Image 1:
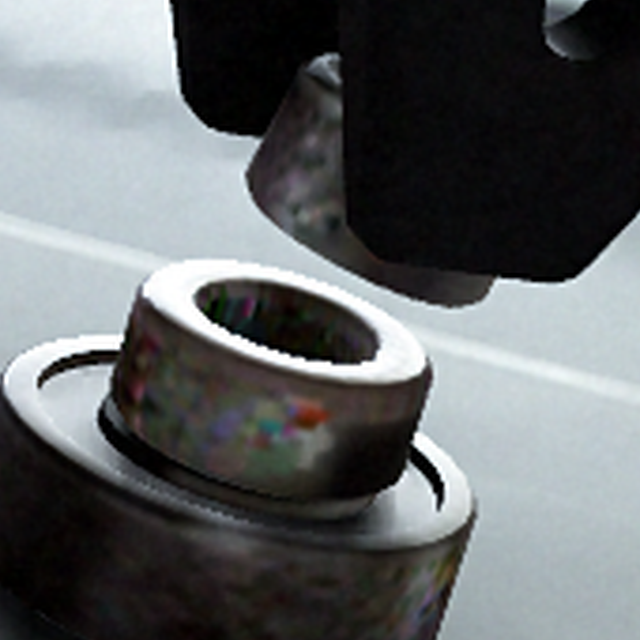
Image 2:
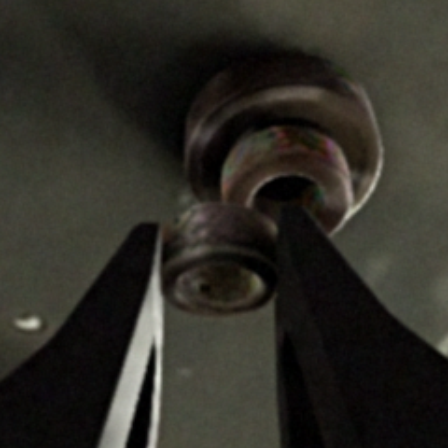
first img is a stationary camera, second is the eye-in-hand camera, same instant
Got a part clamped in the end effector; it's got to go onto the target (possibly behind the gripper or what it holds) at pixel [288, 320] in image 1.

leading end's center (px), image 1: (359, 246)
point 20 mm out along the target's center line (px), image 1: (377, 20)
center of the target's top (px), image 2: (288, 206)
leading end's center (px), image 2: (218, 235)
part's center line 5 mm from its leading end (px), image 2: (218, 265)
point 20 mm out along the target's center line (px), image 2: (301, 304)
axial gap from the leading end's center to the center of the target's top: 9.4 mm
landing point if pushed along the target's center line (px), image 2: (217, 192)
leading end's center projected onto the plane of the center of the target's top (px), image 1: (316, 389)

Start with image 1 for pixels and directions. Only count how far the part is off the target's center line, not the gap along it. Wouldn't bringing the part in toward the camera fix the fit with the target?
No

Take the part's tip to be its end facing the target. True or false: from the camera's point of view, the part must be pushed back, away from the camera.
True

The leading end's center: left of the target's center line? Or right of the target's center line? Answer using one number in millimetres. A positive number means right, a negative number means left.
2.8

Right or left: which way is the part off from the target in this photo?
It's off to the right.

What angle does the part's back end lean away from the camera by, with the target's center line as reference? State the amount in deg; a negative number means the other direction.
5

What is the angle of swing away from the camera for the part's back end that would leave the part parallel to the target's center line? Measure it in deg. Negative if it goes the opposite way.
-5

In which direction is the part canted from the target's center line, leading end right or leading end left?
left

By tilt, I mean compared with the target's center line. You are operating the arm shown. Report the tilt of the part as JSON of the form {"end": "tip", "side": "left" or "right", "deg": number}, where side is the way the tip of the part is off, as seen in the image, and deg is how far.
{"end": "tip", "side": "left", "deg": 10}
